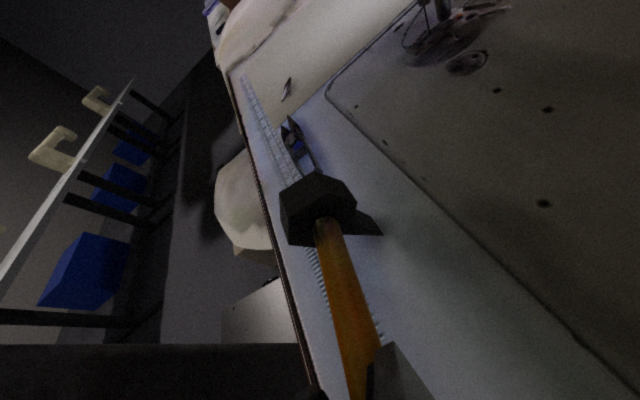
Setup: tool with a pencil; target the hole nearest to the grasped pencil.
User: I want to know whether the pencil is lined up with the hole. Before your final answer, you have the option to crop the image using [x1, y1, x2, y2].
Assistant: [250, 170, 400, 320]
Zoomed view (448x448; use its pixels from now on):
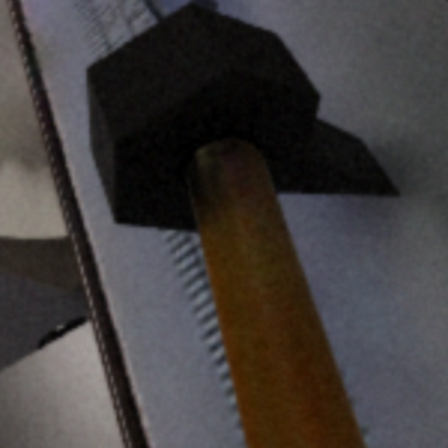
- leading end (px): x=224, y=165
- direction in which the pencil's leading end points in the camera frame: [-0.16, -0.52, 0.84]
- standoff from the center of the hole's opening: 4 mm
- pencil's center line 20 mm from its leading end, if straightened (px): x=282, y=279
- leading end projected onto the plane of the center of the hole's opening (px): x=214, y=145
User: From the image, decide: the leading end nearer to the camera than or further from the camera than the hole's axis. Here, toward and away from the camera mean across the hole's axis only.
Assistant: nearer
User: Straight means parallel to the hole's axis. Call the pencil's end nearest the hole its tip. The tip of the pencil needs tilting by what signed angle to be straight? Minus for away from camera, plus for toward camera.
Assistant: +15°
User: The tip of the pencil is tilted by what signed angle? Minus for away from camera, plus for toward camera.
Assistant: -15°
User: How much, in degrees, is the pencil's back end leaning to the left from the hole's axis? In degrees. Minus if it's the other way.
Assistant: 7
